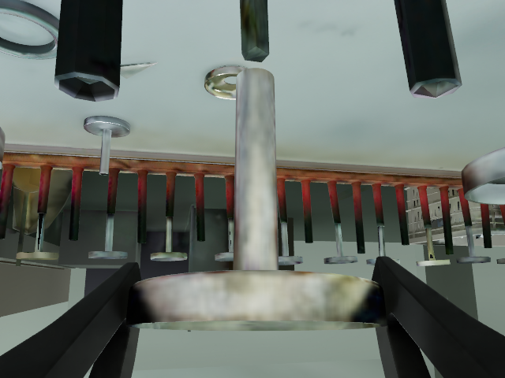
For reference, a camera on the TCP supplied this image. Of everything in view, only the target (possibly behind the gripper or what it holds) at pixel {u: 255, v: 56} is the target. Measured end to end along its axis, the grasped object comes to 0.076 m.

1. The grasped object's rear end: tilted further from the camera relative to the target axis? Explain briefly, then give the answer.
If it were straight, the grasped object would be seen about 63° from end-on
It's seen about 55° from end-on
Its rear end leans 63 - 55 = 8° nearer to the camera, so its leading end points further from the camera
Answer: no

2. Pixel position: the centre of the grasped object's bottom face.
[255, 79]

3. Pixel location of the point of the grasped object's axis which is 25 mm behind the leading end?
[255, 149]

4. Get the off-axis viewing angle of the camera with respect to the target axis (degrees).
60

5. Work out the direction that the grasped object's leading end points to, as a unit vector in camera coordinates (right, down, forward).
[0.00, -0.94, 0.35]

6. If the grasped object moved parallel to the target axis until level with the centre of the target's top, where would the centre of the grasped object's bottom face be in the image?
[255, 60]

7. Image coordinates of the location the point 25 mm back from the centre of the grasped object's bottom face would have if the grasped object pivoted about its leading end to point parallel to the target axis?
[255, 153]

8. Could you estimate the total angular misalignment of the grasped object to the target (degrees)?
8
